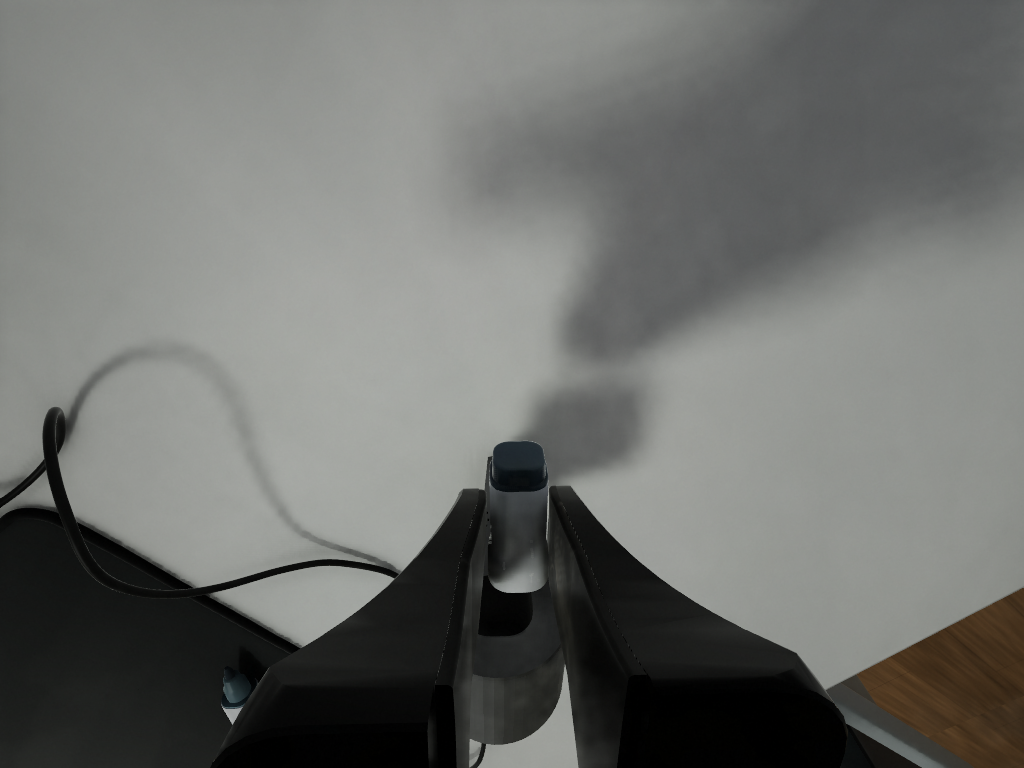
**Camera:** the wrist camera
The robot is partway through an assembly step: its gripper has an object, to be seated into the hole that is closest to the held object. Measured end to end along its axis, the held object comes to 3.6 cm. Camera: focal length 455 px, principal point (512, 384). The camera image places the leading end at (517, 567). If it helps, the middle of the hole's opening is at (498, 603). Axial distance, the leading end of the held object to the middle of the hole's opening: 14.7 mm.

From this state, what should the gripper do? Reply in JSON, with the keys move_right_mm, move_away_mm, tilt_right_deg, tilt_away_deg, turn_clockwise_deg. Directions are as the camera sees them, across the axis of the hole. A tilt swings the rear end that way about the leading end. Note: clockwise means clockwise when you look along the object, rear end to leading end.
{"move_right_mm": -5.0, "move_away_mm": -0.1, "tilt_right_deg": 1, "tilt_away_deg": -2, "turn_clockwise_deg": 0}
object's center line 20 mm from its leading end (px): (518, 508)
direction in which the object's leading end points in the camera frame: [0.00, 0.89, 0.45]
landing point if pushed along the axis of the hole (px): (516, 603)
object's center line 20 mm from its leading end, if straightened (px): (519, 510)
